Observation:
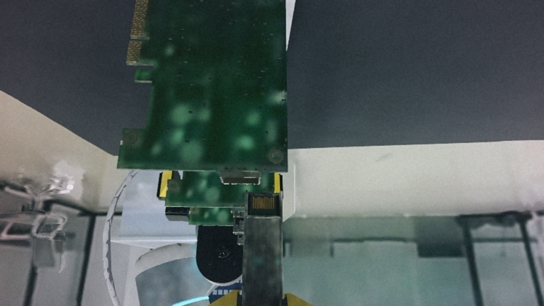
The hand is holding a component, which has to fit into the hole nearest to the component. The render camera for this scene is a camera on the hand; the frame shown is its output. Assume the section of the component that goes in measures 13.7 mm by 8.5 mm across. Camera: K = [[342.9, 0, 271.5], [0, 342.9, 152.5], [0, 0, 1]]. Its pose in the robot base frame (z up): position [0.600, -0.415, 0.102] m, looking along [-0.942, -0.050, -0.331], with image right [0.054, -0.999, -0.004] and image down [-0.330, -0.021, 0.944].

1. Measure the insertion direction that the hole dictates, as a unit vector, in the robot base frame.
[0.00, 0.00, -1.00]
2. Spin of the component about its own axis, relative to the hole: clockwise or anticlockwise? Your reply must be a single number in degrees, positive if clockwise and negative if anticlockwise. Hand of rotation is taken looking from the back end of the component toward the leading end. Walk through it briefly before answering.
Across its leading end, its midline runs from (245, 190) to (281, 191)
Matched to the hole, that would run from (245, 191) to (281, 191)
So it's rolled about 2° clockwise
Answer: +2
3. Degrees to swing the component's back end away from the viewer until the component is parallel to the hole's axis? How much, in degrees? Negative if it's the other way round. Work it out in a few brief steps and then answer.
If it were straight, the component would be seen about 77° from end-on
It's seen about 77° from end-on
Its back end leans 77 - 77 = 0°
Answer: 0
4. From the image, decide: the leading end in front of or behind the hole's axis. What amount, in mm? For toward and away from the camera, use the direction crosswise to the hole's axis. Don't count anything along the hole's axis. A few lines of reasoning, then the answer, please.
Leading end at (263, 191), hole at (240, 180)
Gap along the axis ≈ 5.1 mm
Pushed straight in, it lands at (263, 178)
Its miss has a component of 3.0 px toward the viewer
Scale that way ≈ 0.67 px/mm
Offset = 3.0 / 0.67 = 4.5 mm
Answer: 4.5 mm in front
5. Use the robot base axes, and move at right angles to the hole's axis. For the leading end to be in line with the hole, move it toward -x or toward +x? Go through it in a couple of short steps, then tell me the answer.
Move to the right ≈ -8.7 mm, along [-0.01, -1.00, 0.00]
Move away from the viewer ≈ 4.4 mm, along [-1.00, 0.01, 0.00]
x: -8.7 × -0.01 + 4.4 × -1.0 = -4.3 mm
Answer: -x
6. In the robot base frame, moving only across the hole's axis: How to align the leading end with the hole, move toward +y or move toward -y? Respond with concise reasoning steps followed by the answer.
Move to the right ≈ -8.7 mm, along [-0.01, -1.00, 0.00]
Move away from the viewer ≈ 4.4 mm, along [-1.00, 0.01, 0.00]
y: -8.7 × -1.0 + 4.4 × 0.01 = 8.7 mm
Answer: +y
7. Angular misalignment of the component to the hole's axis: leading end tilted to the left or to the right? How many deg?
0°
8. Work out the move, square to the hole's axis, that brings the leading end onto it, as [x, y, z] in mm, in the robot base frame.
[-4.3, 8.7, 0.0]
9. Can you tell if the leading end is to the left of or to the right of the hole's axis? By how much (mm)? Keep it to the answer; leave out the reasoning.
8.7 mm right
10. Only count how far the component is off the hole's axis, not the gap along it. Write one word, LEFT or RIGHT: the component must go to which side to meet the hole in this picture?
LEFT
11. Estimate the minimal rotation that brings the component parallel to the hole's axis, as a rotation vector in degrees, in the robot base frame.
[0, 0, 0]
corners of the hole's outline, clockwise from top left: (221, 176), (259, 177), (258, 183), (223, 183)
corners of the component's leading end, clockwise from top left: (245, 188), (283, 189), (280, 194), (244, 193)
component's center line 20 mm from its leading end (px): (262, 246)
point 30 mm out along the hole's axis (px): (238, 261)
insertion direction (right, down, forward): [0.00, -0.94, 0.33]
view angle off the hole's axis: 75°
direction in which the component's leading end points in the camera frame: [0.00, -0.94, 0.34]
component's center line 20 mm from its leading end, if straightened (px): (262, 246)
